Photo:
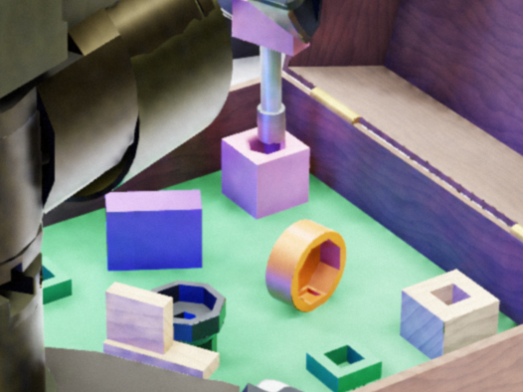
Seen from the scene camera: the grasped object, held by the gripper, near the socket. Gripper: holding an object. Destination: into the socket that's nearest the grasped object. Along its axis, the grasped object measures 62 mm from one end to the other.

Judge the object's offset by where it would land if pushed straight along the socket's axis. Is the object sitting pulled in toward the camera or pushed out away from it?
Pushed out away from the camera, 3 mm.
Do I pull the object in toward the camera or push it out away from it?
Pull it in toward the camera, 3 mm.
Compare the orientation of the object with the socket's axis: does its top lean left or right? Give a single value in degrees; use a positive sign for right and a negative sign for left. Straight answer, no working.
-1
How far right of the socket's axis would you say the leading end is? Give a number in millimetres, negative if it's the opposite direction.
+2
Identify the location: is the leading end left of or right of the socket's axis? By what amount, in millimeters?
2 mm right
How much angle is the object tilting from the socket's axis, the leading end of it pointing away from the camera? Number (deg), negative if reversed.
+1
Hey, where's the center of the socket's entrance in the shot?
(265,143)
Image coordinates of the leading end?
(271,137)
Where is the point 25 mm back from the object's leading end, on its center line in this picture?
(271,83)
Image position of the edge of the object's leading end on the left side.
(257,137)
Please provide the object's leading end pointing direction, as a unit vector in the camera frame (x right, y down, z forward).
[0.00, 0.85, 0.52]
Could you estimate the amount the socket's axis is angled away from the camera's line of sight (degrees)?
61
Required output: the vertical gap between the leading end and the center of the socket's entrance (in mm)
1
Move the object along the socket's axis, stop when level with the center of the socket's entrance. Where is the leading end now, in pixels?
(271,139)
